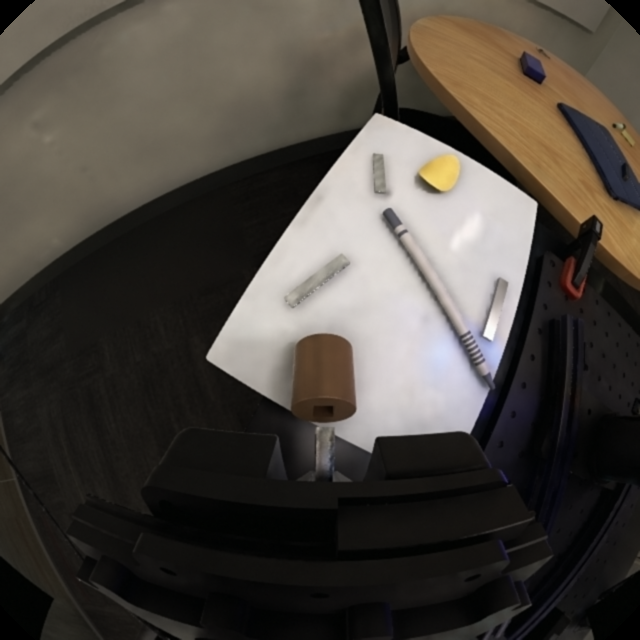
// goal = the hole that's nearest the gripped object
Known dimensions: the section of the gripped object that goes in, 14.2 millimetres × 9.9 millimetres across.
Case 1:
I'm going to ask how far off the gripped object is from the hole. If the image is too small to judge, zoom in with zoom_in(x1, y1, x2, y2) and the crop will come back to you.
zoom_in(250, 390, 370, 510)
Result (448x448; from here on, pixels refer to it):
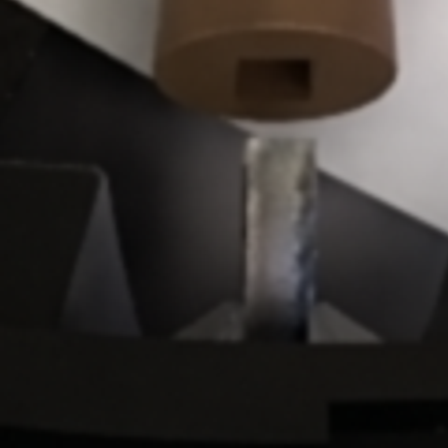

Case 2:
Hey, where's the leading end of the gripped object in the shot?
(279, 139)

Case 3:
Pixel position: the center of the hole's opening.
(275, 80)

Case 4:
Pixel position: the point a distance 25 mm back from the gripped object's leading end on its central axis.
(276, 303)

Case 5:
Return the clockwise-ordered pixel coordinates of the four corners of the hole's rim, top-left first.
(236, 57), (319, 59), (310, 100), (234, 99)

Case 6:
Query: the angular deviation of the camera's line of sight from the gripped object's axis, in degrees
86°

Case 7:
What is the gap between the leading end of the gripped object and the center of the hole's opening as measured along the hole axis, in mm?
9.1 mm

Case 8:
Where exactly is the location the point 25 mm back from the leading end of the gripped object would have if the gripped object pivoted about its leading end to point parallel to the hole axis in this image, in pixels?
(279, 300)

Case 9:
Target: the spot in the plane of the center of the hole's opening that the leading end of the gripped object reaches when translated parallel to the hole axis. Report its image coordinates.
(279, 84)

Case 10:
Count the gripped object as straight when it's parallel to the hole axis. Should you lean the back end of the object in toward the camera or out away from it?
toward

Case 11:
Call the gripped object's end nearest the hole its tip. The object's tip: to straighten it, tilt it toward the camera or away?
Away, by 16°.

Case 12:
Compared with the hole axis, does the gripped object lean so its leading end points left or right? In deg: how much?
right, 1°

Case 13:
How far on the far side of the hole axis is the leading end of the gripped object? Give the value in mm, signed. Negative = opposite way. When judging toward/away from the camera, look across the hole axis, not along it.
1.7

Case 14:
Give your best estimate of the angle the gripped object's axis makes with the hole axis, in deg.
16°
